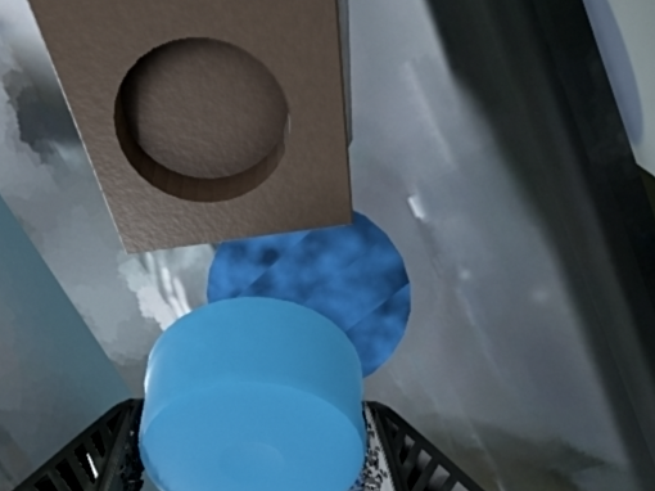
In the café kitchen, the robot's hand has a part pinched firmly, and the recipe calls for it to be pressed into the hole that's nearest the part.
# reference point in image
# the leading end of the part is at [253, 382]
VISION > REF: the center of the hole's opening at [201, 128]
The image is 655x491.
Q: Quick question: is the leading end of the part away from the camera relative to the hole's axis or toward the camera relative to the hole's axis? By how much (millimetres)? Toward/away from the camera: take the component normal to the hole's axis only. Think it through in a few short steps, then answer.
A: Leading end at [253, 382], hole at [201, 128]
Gap along the axis ≈ 62.6 mm
Pushed straight in, it lands at [258, 161]
Its miss has a component of 28.9 px away from the camera
Scale that way ≈ 4.29 px/mm
Offset = 28.9 / 4.29 = 6.7 mm
Final answer: 6.7 mm away
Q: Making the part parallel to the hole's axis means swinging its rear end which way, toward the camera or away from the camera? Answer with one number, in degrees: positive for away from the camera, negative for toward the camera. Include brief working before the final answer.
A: Leading end at [253, 382]
10 mm back along its center line: [252, 430]
If it were straight, that would be at [252, 433]
The difference has a component of 3.5 px toward the camera
At about 4.04 px/mm, that's 3.5 / 4.04 = 0.9 mm
Its rear end leans asin(0.9 / 10) = 5° that way, so its leading end points away from the camera
Final answer: 5
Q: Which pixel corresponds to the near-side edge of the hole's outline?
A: [204, 37]
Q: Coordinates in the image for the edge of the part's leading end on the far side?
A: [245, 450]
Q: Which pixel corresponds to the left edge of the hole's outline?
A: [113, 120]
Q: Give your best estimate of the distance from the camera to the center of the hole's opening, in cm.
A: 15.2 cm
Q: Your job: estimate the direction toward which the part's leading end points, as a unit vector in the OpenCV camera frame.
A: [0.04, -0.70, 0.71]
